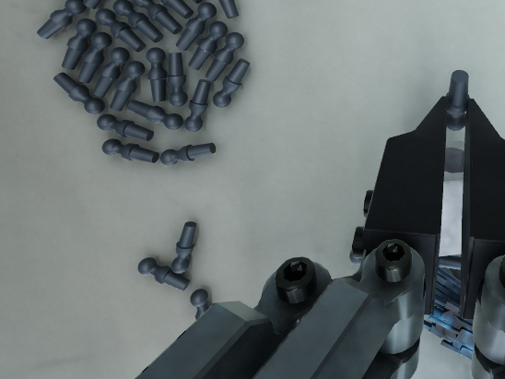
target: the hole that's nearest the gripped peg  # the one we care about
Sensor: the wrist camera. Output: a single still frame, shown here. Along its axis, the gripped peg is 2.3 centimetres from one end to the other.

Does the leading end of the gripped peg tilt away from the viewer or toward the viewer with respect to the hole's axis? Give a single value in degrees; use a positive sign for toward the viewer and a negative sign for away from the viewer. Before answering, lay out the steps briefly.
If it were straight, the gripped peg would be seen about 56° from end-on
It's seen about 36° from end-on
Its rear end leans 56 - 36 = 20° toward the viewer, so its leading end points away from the viewer
Answer: -20
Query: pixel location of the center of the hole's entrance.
(452, 159)
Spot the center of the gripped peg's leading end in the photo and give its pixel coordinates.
(454, 126)
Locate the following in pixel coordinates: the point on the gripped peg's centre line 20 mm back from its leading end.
(459, 83)
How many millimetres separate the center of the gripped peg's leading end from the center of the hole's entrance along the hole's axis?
12.4 mm
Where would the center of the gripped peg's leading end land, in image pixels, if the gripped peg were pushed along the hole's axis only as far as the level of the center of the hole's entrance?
(450, 158)
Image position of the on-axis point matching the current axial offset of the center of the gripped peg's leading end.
(456, 127)
